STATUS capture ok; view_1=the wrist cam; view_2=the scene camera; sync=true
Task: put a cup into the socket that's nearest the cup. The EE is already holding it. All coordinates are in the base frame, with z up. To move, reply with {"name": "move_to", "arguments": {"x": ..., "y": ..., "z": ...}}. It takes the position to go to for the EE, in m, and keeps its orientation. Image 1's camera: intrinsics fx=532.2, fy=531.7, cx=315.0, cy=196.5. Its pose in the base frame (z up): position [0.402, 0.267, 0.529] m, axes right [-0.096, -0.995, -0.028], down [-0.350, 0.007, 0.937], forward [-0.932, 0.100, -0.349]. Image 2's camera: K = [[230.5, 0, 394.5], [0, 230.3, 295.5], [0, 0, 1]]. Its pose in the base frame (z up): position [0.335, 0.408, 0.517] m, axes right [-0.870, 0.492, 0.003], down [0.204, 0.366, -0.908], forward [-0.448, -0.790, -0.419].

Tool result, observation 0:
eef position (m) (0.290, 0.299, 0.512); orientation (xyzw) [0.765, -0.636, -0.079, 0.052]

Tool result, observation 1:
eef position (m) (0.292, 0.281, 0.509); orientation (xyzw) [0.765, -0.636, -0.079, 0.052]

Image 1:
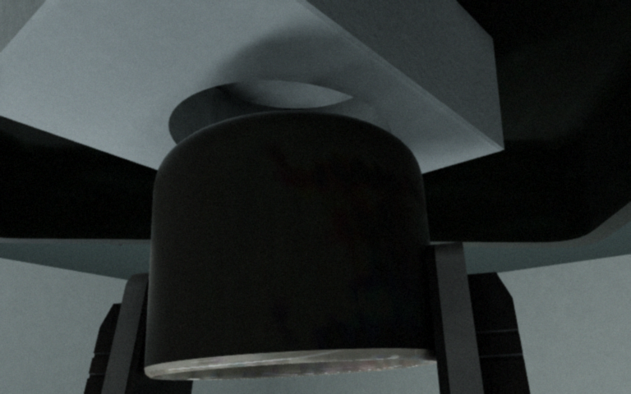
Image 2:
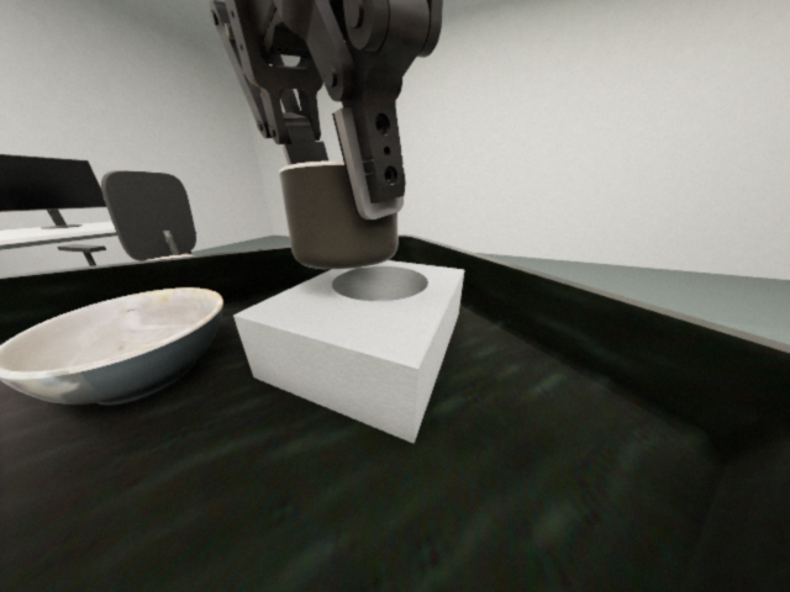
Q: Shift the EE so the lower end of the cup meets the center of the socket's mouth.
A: {"name": "move_to", "arguments": {"x": 0.275, "y": 0.286, "z": 0.495}}
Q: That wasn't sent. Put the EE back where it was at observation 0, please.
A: {"name": "move_to", "arguments": {"x": 0.290, "y": 0.299, "z": 0.512}}
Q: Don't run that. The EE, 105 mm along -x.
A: {"name": "move_to", "arguments": {"x": 0.187, "y": 0.281, "z": 0.509}}
